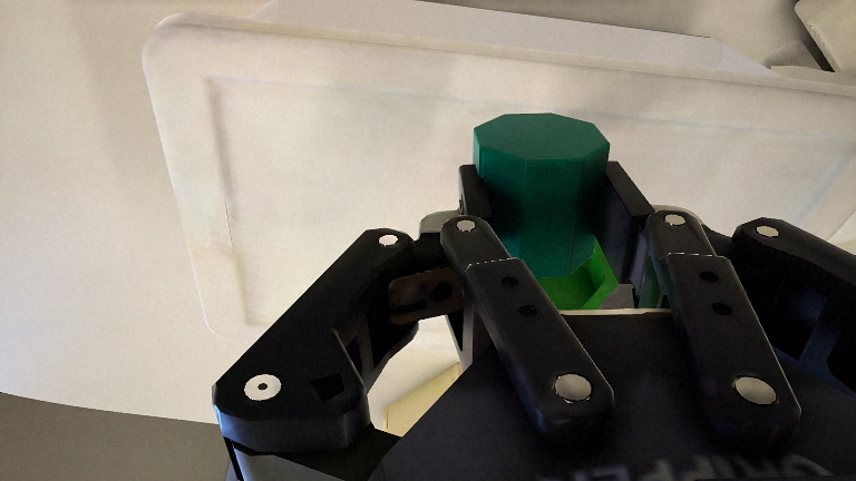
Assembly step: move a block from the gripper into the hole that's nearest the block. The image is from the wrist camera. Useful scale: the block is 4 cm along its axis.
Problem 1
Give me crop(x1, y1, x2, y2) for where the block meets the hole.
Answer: crop(390, 70, 700, 380)
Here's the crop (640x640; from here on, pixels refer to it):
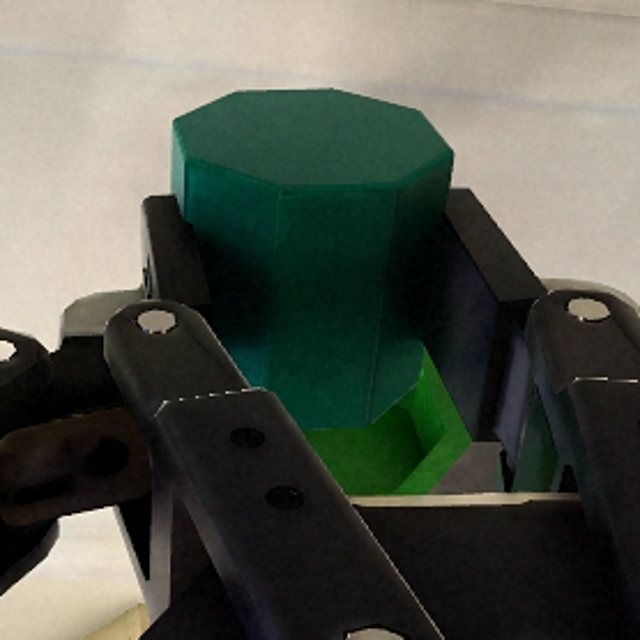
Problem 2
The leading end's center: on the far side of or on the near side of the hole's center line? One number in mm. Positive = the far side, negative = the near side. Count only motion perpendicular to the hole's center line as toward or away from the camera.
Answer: -3
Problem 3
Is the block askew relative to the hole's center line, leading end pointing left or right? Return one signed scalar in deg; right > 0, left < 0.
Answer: 1.1
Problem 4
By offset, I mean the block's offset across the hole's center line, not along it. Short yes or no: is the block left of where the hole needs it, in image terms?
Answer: Yes
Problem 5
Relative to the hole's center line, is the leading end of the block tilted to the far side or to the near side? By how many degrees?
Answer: near side, 11.3°
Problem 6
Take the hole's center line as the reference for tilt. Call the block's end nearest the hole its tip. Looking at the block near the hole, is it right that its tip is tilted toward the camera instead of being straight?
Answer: Yes
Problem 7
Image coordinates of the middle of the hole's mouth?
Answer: (318, 405)
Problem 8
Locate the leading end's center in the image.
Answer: (289, 363)
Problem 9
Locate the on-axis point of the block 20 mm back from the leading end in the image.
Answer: (298, 254)
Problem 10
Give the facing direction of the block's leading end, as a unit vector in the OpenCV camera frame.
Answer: [0.03, 0.84, 0.55]
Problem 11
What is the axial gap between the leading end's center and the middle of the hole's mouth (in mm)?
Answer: 12 mm
